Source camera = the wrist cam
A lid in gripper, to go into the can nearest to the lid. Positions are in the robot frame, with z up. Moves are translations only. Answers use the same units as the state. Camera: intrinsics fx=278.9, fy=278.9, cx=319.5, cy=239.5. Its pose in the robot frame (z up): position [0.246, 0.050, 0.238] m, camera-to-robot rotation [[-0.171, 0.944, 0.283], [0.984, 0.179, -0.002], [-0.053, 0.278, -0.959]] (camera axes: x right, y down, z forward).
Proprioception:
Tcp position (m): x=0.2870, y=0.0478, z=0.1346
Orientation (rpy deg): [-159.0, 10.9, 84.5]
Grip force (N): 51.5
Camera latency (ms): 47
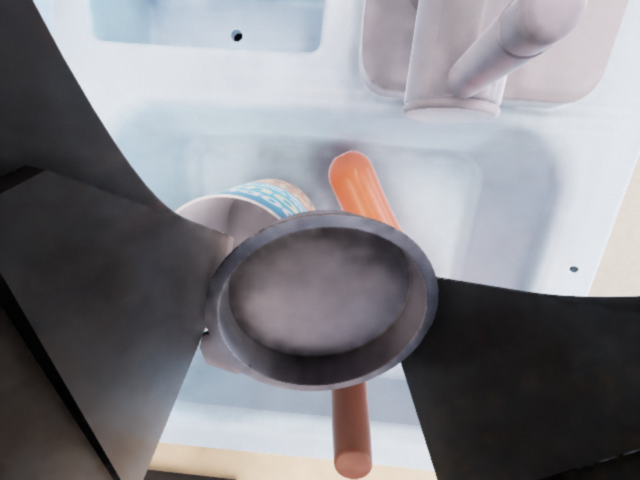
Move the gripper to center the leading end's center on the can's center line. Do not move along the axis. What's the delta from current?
x=0.0081, y=-0.0372, z=0.0000

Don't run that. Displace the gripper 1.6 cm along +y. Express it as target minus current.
x=0.0000, y=0.0160, z=0.0000
